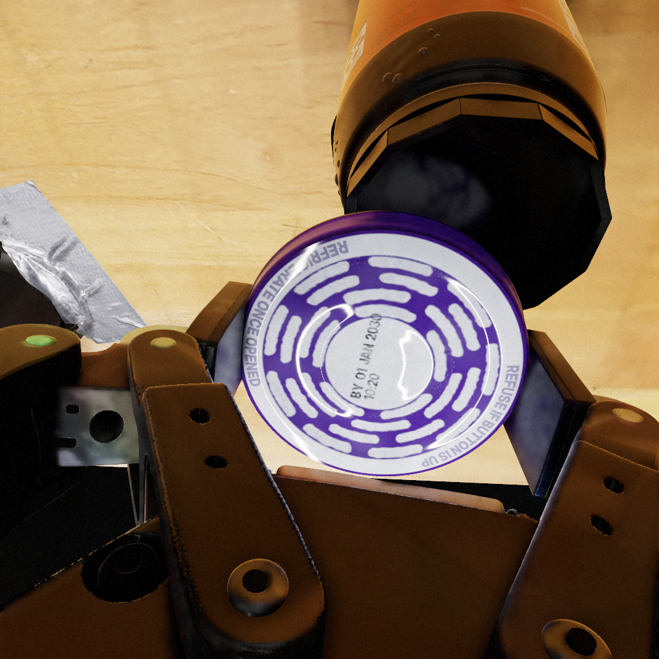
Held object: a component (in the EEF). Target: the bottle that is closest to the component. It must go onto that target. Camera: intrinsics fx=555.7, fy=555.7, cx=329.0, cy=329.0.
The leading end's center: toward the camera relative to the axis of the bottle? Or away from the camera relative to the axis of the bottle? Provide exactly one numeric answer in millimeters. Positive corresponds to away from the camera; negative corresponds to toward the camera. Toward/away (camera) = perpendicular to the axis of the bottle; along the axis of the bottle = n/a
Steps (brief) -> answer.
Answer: Leading end at [379, 347], bottle at [470, 235]
Gap along the axis ≈ 18.8 mm
Pushed straight on, it lands at [383, 291]
Its miss has a component of 53.5 px away from the camera
Scale that way ≈ 3.04 px/mm
Offset = 53.5 / 3.04 = 17.6 mm
=> +17.6
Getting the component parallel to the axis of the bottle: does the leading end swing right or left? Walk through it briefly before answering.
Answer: Leading end at [379, 347]
10 mm back along its center line: [378, 369]
If it were straight, that would be at [377, 381]
The difference has a component of 1.7 px right
At about 4.45 px/mm, that's 1.7 / 4.45 = 0.4 mm
Its tail end leans asin(0.4 / 10) = 2° that way, so its leading end points left
=> Right
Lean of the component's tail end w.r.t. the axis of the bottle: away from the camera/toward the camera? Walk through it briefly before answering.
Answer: If it were straight, the component would be seen about 51° from end-on
It's seen about 29° from end-on
Its tail end leans 51 - 29 = 22° toward the camera, so its leading end points away from the camera
=> Toward
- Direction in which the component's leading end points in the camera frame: [0.11, -0.46, 0.88]
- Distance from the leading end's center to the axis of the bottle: 27.6 mm
